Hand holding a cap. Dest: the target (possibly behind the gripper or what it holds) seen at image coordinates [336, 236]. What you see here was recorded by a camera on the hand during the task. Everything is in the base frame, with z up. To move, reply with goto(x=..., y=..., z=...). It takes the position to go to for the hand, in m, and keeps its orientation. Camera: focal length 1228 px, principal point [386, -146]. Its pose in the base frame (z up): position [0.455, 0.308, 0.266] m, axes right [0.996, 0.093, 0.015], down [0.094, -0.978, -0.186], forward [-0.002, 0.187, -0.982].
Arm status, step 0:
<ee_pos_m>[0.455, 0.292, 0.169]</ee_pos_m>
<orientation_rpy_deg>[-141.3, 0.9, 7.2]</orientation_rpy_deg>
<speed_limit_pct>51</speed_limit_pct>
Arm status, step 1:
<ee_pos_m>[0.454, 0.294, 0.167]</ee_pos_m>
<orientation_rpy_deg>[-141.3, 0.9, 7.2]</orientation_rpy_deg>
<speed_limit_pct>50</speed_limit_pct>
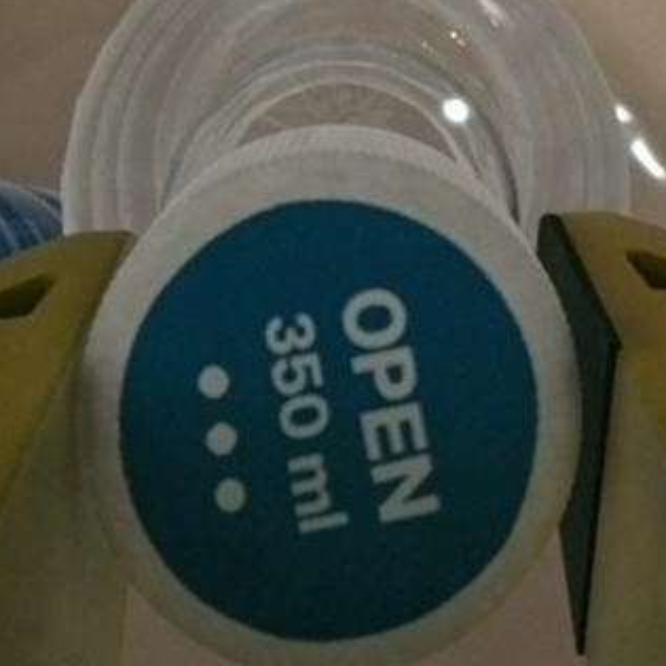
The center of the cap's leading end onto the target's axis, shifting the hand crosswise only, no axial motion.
goto(x=0.453, y=0.301, z=0.167)
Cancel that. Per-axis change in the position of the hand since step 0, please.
[-0.001, 0.002, -0.002]
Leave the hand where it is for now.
goto(x=0.454, y=0.294, z=0.167)
